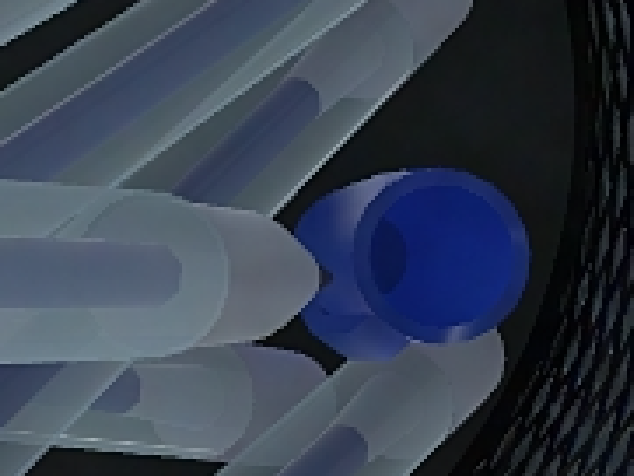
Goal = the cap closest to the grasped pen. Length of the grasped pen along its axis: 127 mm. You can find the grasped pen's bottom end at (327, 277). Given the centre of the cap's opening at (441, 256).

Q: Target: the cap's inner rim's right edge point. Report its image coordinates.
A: (514, 256)
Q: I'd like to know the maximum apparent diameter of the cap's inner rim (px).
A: 145 px
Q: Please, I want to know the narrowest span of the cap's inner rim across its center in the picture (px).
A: 140 px
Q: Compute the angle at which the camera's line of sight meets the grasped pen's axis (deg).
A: 18°
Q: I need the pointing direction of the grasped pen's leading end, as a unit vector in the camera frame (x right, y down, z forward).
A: [0.48, 0.07, 0.88]
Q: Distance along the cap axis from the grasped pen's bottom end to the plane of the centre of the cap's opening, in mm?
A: Can't tell exactly from nearly end-on: about 0 to 9 mm. A side view would settle it.
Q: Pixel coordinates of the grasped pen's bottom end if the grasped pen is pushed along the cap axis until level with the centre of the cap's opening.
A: (321, 276)
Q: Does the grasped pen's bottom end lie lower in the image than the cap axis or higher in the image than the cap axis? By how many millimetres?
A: Lower, 1.1 mm
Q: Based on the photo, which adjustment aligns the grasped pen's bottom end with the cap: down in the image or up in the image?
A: Up
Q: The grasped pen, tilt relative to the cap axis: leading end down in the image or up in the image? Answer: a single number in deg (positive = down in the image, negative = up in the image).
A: 1
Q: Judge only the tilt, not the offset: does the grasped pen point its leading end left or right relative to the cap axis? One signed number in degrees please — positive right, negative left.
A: 25
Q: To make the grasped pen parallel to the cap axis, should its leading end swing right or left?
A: Left
